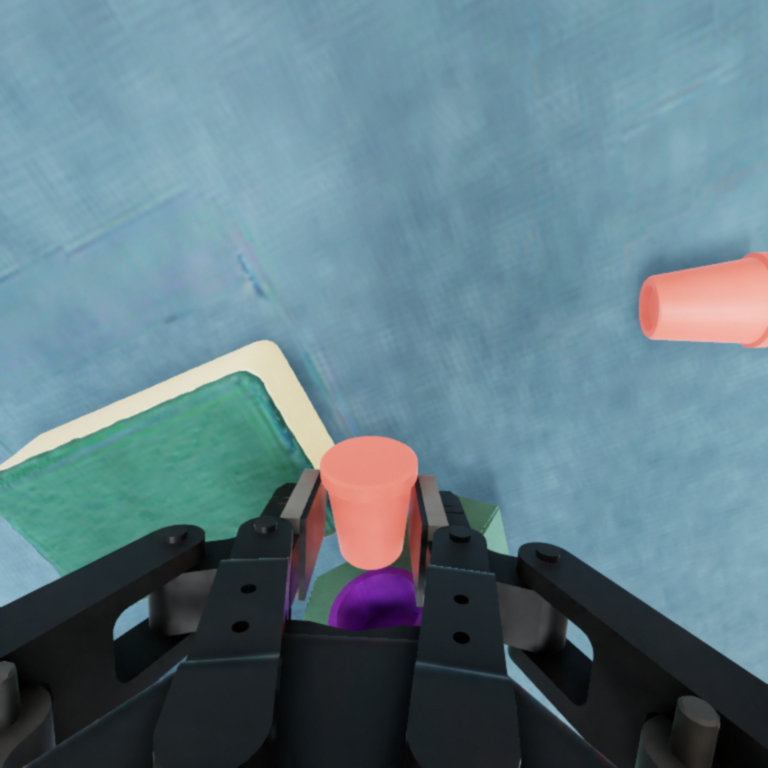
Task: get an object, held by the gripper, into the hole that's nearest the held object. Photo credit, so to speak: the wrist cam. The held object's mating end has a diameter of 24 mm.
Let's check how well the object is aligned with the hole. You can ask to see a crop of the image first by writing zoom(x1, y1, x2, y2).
zoom(200, 410, 530, 740)
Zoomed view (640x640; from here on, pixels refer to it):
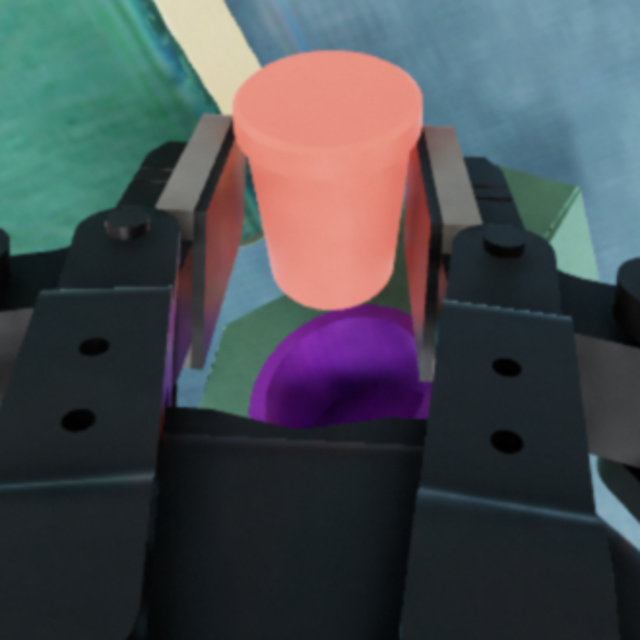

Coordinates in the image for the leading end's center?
x=332, y=267

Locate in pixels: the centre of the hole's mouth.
x=345, y=385

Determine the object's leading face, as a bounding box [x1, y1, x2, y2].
[271, 226, 393, 313]

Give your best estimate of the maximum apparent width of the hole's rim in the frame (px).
173 px

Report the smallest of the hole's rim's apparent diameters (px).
136 px

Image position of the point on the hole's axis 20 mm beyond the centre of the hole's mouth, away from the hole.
x=310, y=297

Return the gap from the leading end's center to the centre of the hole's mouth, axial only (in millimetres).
14.2 mm

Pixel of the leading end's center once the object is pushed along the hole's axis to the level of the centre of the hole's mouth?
x=355, y=326

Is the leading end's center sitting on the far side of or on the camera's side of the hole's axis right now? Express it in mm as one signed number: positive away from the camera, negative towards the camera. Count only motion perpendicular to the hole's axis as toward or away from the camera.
10.7

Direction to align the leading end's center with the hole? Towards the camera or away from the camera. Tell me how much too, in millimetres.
towards, 10.7 mm

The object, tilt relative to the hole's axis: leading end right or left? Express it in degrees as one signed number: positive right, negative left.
-14

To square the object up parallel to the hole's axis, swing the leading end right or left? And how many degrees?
right, 14°
